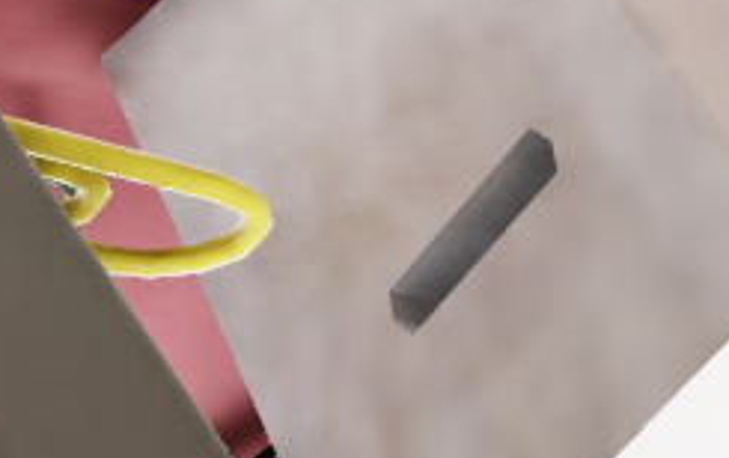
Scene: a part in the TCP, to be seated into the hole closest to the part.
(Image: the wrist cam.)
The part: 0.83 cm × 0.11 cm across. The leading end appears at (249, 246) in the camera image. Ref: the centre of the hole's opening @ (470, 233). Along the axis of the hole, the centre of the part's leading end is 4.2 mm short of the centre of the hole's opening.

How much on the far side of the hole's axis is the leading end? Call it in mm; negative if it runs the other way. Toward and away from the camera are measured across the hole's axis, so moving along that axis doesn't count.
+7
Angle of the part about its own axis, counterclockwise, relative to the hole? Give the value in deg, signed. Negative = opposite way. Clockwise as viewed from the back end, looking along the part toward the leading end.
-22.7
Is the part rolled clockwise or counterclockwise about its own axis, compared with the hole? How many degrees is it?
clockwise, 22.7°
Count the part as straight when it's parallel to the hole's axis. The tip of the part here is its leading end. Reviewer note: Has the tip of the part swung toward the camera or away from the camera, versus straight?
The tip has swung 1.7° toward the camera.
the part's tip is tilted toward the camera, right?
yes
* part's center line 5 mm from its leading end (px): (139, 219)
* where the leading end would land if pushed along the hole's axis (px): (336, 267)
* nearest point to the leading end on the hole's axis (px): (380, 210)
